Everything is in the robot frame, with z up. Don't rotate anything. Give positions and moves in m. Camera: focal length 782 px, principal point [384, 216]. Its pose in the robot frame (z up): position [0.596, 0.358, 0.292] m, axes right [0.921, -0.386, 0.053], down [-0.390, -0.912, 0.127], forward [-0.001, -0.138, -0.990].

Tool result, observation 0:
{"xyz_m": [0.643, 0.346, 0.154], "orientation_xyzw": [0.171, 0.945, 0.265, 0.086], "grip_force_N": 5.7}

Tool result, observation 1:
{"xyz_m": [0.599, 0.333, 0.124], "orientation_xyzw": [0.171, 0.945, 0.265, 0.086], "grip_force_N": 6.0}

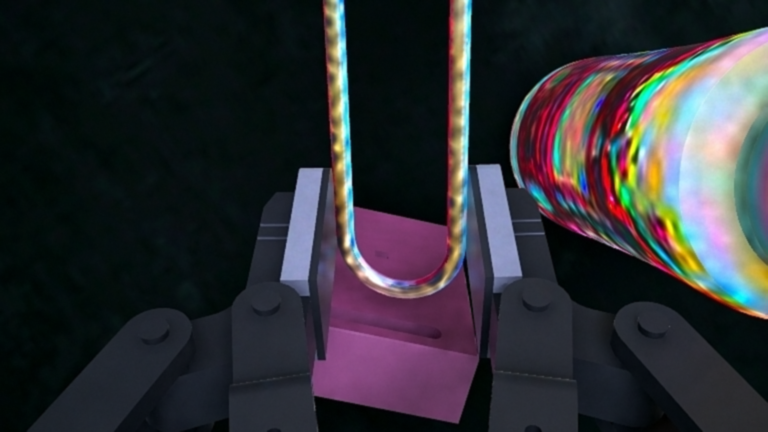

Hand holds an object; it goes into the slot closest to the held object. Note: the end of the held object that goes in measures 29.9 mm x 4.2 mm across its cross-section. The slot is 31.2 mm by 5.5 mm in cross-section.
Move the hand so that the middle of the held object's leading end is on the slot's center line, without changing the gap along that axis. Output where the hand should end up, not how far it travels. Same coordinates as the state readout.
[0.597, 0.336, 0.121]
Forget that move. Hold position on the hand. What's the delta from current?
[0.000, 0.000, 0.000]
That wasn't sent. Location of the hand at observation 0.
[0.643, 0.346, 0.154]
